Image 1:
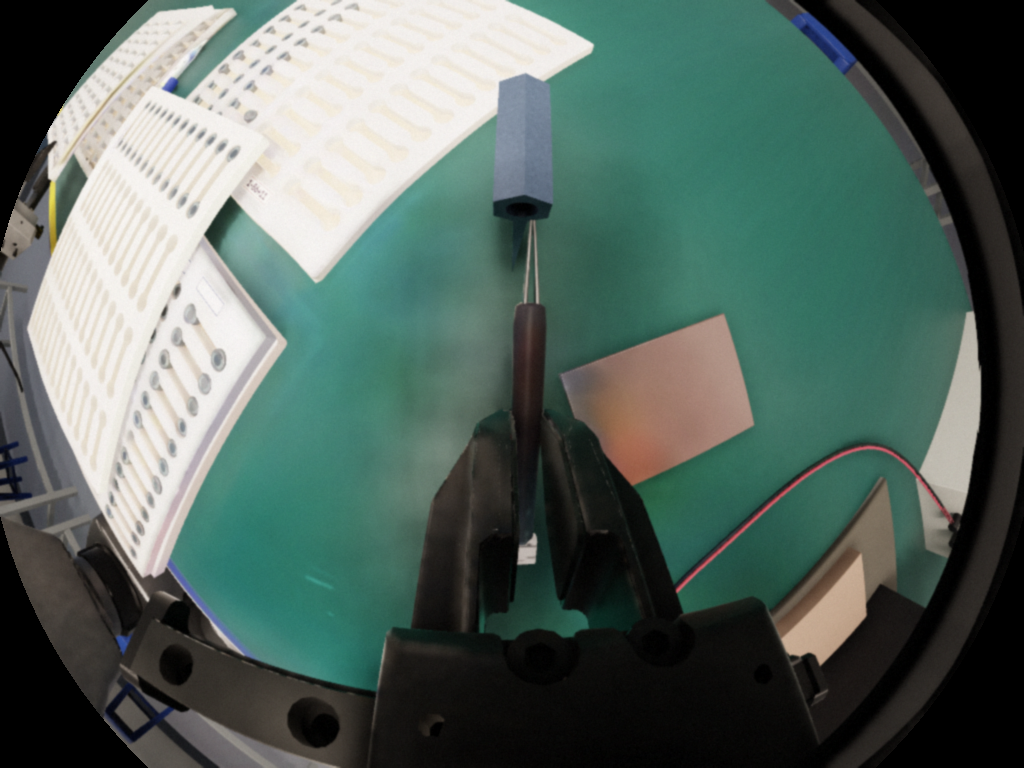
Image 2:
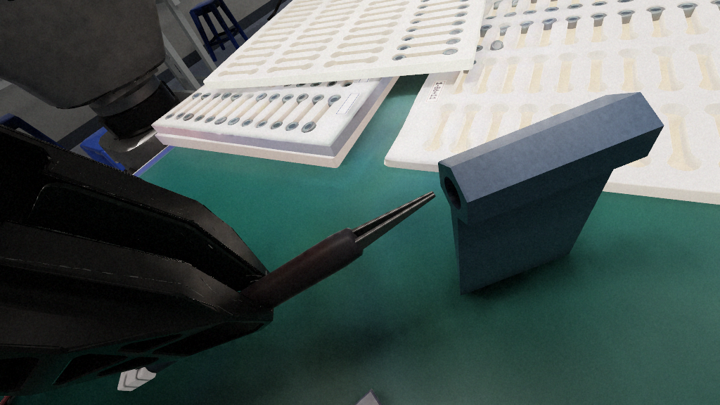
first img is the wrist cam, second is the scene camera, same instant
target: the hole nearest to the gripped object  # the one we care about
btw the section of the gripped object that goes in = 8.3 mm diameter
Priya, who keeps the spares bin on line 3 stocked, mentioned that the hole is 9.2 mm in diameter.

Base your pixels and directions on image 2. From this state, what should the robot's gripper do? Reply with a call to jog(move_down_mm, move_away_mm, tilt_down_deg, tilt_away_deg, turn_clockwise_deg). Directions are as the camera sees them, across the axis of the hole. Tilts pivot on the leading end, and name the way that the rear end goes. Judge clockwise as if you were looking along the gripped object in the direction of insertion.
jog(1.6, 5.8, -9, -11, 0)
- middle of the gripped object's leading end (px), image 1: (532, 219)
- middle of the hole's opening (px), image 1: (521, 209)
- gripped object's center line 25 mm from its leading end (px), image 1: (530, 314)
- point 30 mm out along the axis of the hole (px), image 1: (520, 314)
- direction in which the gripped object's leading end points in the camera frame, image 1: [0.02, -0.96, -0.26]
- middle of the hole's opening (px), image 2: (452, 193)
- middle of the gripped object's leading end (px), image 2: (434, 193)
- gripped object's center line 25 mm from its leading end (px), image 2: (348, 244)
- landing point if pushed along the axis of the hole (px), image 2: (456, 184)
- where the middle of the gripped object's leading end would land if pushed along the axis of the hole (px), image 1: (532, 201)
